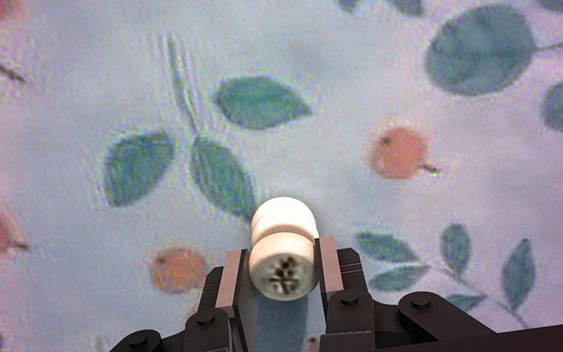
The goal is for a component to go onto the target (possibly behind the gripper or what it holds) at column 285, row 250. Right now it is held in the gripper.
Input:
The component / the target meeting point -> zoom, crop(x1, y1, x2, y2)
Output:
crop(220, 180, 350, 310)
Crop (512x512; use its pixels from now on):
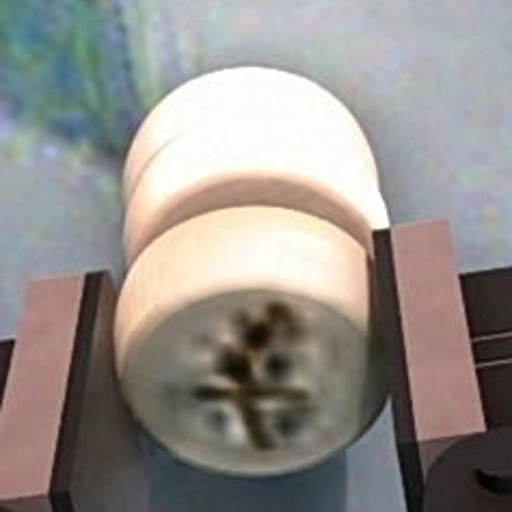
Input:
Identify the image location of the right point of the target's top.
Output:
[389, 276]
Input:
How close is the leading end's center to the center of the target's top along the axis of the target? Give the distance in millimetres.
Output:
4 mm
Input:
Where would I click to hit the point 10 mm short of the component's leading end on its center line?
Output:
[255, 382]
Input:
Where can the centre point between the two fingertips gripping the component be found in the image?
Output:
[257, 382]
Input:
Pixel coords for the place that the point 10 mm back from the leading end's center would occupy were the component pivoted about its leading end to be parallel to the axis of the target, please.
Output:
[254, 369]
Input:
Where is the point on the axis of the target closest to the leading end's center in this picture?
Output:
[257, 302]
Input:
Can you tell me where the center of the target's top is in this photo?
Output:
[256, 278]
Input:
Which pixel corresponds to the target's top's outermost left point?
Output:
[124, 280]
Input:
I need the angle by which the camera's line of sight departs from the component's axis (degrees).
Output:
42
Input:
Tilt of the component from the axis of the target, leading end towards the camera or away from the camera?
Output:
Towards
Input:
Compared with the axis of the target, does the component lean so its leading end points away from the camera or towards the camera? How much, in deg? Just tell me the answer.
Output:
8 degrees towards
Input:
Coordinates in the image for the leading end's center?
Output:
[253, 304]
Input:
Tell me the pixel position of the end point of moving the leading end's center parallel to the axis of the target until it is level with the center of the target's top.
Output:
[253, 280]
